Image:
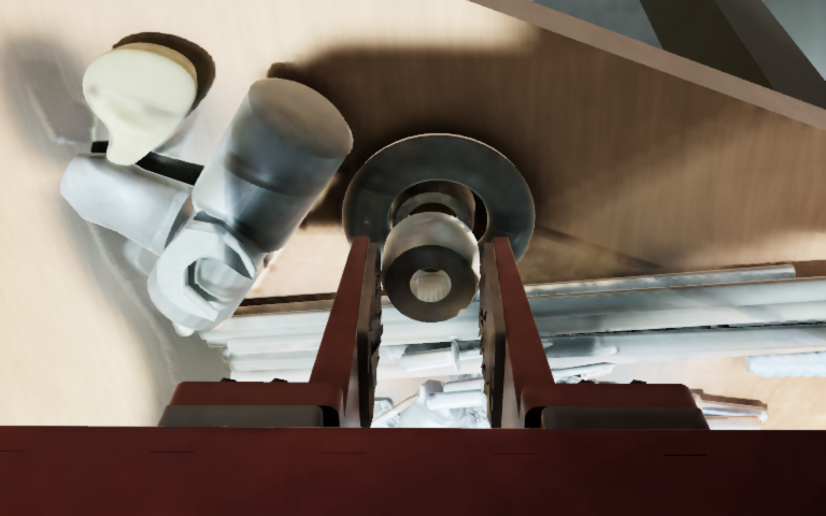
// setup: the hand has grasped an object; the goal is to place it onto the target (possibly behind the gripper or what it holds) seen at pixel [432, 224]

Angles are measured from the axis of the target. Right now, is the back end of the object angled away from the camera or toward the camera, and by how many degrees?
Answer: Toward the camera, 7 degrees
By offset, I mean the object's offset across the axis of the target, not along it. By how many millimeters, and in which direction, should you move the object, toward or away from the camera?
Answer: 9.0 mm away from the camera
